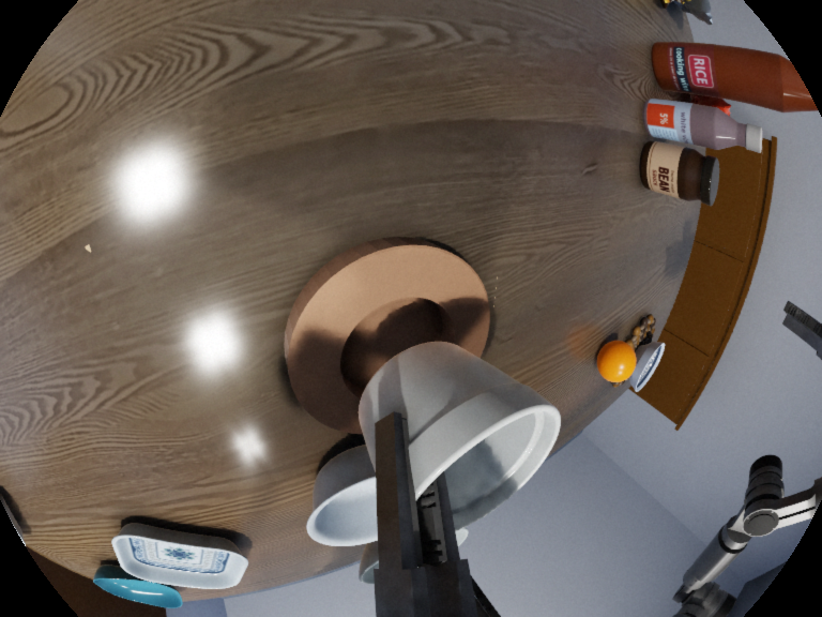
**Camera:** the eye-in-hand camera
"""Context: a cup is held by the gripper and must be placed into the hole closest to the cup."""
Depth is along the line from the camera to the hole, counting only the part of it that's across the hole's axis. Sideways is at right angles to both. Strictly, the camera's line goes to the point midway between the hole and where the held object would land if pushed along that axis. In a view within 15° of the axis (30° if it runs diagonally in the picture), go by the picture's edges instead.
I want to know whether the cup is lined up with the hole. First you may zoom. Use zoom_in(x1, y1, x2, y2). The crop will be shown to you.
zoom_in(260, 210, 610, 560)
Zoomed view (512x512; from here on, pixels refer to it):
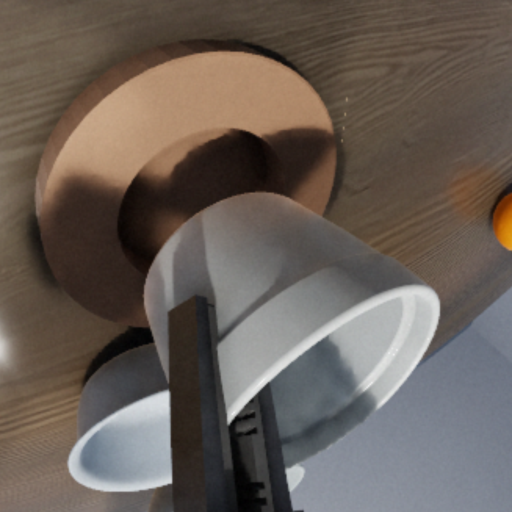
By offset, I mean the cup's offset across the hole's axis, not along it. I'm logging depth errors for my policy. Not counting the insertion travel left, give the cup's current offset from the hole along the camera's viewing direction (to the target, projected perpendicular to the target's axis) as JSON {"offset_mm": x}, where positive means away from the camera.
{"offset_mm": 3.7}
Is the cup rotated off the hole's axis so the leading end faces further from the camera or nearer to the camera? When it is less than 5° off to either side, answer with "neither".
neither
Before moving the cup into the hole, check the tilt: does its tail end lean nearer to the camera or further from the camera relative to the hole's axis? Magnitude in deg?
0°
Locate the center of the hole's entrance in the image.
(206,212)
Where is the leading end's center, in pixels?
(230,270)
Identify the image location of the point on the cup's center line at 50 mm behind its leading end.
(306,364)
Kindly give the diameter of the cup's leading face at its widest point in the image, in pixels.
183 px
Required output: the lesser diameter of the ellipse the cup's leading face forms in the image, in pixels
119 px
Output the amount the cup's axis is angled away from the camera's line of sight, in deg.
50°
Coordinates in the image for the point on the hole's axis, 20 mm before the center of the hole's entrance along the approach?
(228,240)
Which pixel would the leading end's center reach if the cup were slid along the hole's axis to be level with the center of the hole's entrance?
(198,226)
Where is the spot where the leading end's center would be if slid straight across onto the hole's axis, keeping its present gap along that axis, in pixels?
(240,255)
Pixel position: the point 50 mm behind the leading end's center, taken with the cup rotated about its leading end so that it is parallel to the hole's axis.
(303,366)
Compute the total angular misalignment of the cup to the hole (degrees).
1°
